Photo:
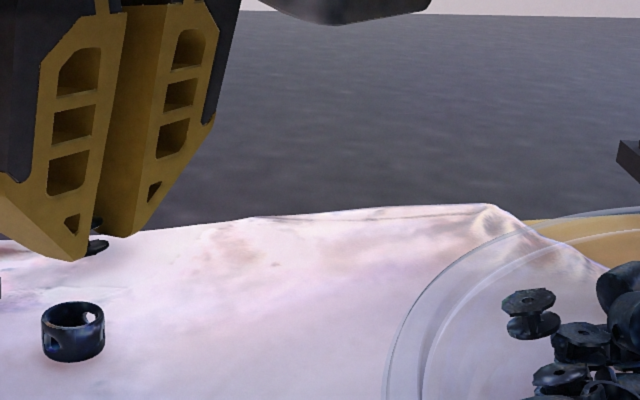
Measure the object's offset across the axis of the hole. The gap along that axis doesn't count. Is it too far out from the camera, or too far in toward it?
Too far in toward the camera, 8.3 mm.
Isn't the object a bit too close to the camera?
Yes
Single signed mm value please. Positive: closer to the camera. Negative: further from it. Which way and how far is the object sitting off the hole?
8.3
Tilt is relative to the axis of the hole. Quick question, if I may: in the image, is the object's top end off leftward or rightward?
It is off 10° leftward.
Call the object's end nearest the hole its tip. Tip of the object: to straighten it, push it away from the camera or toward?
Away
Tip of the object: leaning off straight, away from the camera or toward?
Toward
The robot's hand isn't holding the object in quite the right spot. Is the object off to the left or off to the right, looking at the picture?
It's off to the right.
